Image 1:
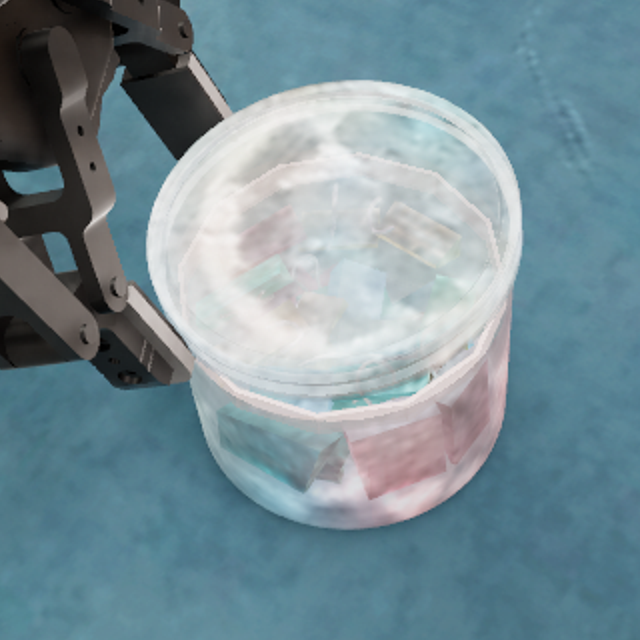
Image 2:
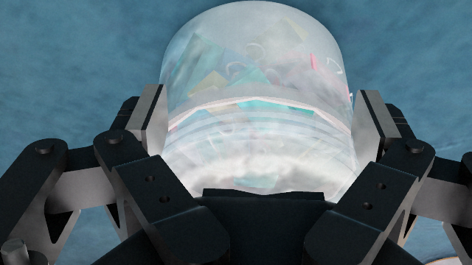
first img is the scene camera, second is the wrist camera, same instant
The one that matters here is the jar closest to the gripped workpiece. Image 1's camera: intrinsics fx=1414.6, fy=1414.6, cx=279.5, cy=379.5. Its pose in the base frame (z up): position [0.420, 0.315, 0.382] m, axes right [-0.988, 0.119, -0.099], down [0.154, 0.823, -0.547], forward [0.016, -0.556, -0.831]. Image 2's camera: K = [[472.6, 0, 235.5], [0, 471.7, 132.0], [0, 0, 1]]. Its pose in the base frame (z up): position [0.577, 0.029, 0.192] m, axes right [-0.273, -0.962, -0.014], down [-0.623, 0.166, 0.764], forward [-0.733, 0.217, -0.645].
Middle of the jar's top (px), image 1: (339, 277)
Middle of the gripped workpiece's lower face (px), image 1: (335, 245)
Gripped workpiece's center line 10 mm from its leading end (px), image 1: (330, 222)
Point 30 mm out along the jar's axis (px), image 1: (332, 208)
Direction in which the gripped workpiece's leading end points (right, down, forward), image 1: [0.17, 0.54, 0.82]
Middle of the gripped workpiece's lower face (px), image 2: (256, 191)
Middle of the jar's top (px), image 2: (253, 168)
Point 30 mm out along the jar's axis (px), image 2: (253, 227)
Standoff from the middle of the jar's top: 13 mm
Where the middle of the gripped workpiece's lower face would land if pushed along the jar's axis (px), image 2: (256, 168)
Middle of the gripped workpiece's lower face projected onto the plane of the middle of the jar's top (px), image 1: (338, 272)
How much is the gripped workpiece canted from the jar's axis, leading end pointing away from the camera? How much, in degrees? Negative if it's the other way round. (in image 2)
4
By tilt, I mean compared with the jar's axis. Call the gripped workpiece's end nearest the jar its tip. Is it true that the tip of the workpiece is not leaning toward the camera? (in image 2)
Yes
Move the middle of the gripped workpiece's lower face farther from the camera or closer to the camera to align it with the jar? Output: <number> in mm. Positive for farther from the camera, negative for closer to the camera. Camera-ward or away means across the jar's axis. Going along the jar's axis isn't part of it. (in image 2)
0
